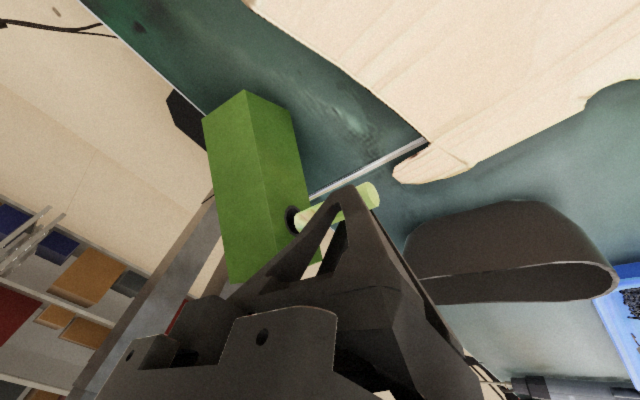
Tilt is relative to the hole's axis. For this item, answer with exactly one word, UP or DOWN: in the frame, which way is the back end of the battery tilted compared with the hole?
UP
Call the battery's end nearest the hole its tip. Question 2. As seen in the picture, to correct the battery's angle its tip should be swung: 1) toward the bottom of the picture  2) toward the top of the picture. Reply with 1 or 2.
2
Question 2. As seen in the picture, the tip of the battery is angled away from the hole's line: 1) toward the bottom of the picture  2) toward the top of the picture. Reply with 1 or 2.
1
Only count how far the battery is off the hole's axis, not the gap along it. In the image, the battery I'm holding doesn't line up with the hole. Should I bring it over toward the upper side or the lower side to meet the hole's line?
upper
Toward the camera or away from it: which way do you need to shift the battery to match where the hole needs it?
Away
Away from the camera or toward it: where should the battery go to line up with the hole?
Away from it
